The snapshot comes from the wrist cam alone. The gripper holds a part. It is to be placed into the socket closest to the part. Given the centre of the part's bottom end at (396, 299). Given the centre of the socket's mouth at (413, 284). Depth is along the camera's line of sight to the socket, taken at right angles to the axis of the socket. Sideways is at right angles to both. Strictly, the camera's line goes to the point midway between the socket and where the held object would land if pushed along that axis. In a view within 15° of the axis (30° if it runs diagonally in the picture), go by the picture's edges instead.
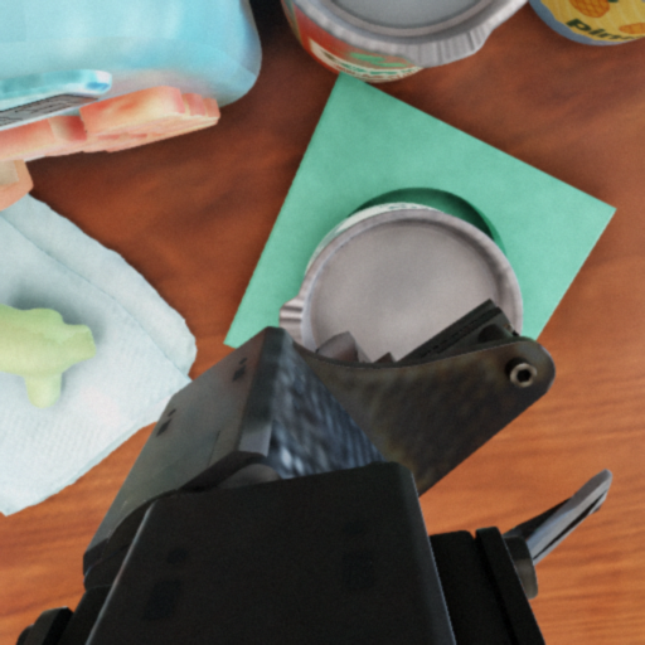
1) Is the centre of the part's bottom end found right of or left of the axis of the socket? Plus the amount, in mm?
7.3 mm left
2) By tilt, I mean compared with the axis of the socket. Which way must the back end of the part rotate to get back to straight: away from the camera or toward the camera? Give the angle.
Away from the camera, 2°
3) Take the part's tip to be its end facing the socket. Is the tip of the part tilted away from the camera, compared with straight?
Yes
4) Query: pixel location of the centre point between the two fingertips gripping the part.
(326, 373)
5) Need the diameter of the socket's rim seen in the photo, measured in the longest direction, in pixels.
193
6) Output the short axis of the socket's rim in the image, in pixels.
181
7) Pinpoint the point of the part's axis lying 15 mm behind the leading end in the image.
(402, 311)
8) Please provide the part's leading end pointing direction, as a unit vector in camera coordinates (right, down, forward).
[0.01, -0.28, 0.96]
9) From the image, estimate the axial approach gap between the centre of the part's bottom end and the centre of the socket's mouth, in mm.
7.5
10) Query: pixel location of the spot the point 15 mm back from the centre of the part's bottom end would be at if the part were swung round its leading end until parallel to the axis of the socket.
(402, 313)
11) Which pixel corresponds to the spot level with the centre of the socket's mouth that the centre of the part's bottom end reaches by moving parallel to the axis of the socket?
(394, 293)
